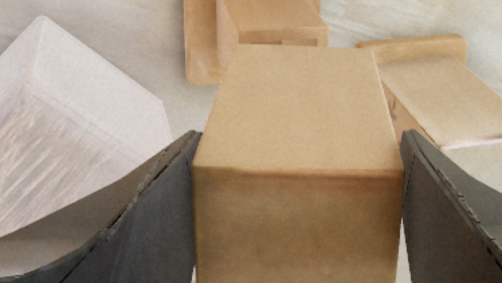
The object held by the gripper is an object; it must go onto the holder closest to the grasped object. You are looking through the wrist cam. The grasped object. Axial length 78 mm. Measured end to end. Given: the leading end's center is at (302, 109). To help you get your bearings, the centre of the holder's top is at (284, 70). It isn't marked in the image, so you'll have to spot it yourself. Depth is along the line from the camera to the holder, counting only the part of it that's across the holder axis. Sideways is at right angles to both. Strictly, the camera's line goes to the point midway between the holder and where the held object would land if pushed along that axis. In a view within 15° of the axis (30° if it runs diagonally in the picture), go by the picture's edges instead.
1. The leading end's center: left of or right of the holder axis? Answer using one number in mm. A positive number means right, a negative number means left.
-1.4
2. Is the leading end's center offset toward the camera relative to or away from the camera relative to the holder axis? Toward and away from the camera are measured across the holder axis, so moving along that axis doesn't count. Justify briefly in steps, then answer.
Leading end at (302, 109), holder at (284, 70)
Gap along the axis ≈ 25.1 mm
Pushed straight on, it lands at (283, 77)
Its miss has a component of 6.1 px away from the camera
Scale that way ≈ 2.58 px/mm
Offset = 6.1 / 2.58 = 2.4 mm
=> away
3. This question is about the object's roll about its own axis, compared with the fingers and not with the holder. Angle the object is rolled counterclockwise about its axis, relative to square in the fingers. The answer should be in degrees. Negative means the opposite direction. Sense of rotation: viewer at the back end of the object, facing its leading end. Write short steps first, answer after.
Across its leading end, its midline runs from (234, 108) to (369, 111)
Square in the fingers, that would run from (234, 110) to (369, 109)
So it's rolled about 2° clockwise
=> -2
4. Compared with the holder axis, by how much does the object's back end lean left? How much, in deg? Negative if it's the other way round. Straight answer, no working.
12
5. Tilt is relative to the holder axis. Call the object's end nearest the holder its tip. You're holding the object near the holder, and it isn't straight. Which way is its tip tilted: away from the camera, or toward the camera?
away
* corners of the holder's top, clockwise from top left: (238, 30), (330, 25), (326, 106), (238, 114)
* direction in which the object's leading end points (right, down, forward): [-0.06, -0.35, 0.93]
